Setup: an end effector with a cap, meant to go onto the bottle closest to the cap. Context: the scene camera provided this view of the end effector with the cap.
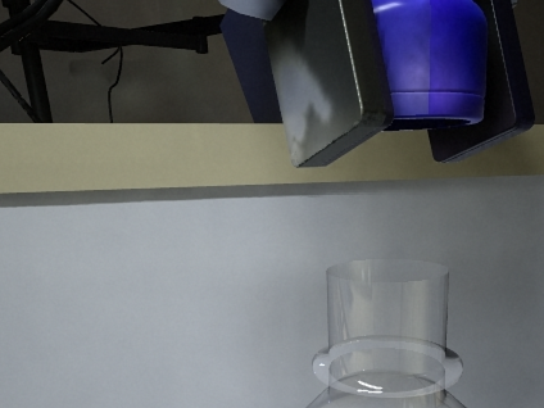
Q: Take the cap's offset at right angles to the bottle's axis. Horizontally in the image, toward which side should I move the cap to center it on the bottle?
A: The left.
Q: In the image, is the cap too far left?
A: No
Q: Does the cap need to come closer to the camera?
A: No.
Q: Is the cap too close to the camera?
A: Yes.
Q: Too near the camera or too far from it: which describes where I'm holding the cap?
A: Too near the camera.
